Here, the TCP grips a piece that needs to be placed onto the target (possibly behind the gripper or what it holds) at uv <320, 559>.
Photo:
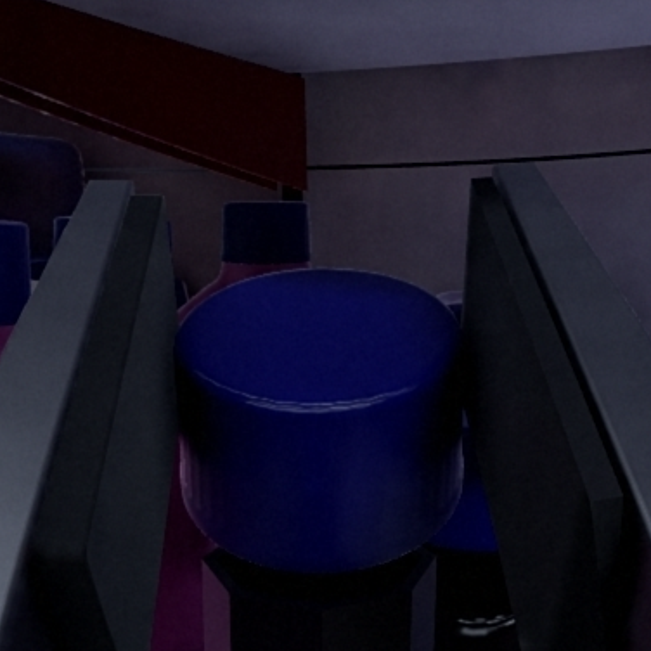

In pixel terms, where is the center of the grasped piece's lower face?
(322, 479)
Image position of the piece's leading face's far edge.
(321, 402)
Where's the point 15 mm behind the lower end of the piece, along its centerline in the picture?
(319, 362)
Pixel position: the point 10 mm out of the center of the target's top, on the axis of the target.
(319, 470)
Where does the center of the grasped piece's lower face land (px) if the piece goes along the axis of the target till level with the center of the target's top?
(322, 543)
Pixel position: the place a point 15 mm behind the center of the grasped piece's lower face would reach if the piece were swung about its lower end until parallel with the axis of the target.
(321, 342)
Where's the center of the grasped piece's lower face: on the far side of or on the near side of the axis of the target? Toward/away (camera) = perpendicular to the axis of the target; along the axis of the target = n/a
Far side
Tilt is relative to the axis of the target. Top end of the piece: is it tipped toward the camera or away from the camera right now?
toward
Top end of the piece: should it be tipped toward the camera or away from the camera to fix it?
away
